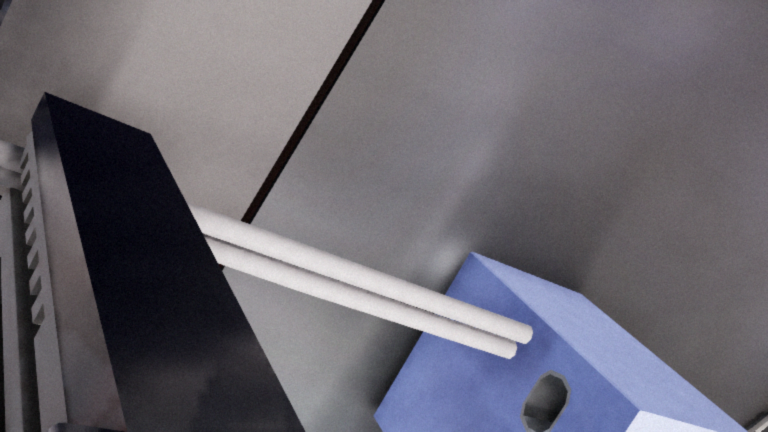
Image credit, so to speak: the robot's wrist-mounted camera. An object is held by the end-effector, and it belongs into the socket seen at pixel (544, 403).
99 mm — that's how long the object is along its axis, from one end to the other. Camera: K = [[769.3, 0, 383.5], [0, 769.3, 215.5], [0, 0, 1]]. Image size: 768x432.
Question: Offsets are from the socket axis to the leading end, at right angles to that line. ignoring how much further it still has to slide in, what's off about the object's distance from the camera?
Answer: it's too far

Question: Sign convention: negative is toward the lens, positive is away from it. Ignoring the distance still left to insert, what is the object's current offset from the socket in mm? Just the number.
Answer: 1.5

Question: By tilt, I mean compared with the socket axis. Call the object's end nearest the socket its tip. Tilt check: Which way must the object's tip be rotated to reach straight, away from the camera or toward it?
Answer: The tip must be rotated 3° away from the camera.

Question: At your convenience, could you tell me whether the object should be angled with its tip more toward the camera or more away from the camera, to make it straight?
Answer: Away

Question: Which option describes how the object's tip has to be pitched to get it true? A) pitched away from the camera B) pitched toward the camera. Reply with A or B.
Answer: A

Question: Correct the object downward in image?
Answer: Yes

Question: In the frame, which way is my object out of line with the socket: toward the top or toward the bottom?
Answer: top
